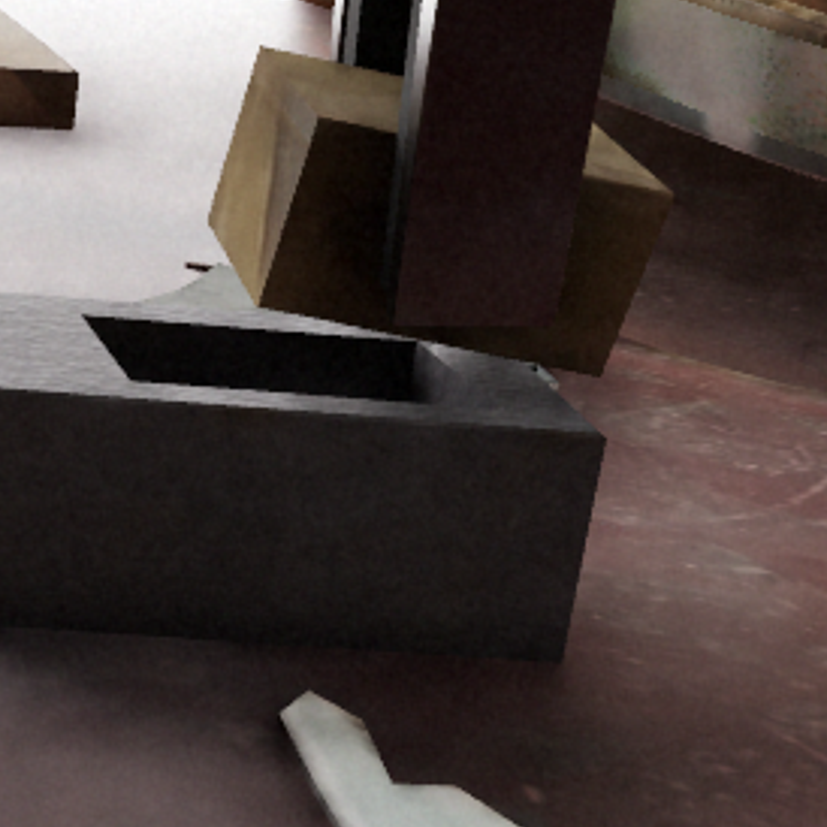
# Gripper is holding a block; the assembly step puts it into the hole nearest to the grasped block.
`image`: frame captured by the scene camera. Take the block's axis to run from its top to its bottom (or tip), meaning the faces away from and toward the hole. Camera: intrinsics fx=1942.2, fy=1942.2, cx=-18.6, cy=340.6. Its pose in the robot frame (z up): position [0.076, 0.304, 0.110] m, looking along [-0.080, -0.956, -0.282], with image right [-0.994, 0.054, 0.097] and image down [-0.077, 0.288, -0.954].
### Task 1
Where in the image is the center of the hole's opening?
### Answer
(282, 360)
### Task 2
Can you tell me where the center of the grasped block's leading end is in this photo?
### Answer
(395, 297)
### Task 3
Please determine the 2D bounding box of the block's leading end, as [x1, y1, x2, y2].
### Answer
[206, 221, 599, 379]
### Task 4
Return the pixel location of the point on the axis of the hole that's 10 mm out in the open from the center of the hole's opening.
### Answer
(292, 292)
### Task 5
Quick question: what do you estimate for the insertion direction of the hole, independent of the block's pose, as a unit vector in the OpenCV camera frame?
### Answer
[-0.10, 0.95, 0.28]
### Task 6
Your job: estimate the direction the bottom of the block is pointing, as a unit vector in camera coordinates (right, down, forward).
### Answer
[-0.23, 0.88, 0.42]
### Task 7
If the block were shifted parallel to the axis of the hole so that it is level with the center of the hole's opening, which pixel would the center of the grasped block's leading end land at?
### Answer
(386, 353)
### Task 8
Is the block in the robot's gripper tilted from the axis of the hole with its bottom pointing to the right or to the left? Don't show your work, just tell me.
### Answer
left
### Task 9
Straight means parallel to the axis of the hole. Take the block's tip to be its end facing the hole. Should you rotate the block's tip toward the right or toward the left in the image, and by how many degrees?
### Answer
Toward the right, 9°
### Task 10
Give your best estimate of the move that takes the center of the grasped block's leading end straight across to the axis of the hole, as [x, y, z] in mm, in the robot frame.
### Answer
[17.0, 7.4, 0.0]
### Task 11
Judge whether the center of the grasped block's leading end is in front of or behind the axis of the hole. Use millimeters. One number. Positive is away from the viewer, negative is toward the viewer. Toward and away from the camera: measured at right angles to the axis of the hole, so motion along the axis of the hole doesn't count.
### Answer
11.7
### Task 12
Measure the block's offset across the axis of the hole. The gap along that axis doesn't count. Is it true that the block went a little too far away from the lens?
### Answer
Yes
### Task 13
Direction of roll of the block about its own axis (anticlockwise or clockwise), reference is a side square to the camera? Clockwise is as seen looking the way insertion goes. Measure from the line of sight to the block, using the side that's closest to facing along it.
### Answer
anticlockwise
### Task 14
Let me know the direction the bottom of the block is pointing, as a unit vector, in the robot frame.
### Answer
[0.12, -0.16, -0.98]
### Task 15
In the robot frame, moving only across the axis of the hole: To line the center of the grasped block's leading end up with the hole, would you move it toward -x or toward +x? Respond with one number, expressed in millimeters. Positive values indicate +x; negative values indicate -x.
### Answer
17.0
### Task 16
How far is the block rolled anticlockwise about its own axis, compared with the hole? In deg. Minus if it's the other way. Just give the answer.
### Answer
-1
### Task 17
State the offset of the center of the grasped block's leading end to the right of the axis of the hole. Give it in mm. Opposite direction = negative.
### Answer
14.4
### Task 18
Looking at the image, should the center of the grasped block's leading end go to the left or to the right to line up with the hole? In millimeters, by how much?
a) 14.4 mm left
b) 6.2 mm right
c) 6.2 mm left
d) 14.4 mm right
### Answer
a
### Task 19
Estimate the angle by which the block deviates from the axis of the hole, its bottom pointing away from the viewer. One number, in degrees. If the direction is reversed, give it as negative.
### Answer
7
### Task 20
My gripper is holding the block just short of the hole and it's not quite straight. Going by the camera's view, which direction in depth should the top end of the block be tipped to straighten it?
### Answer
Away from the camera
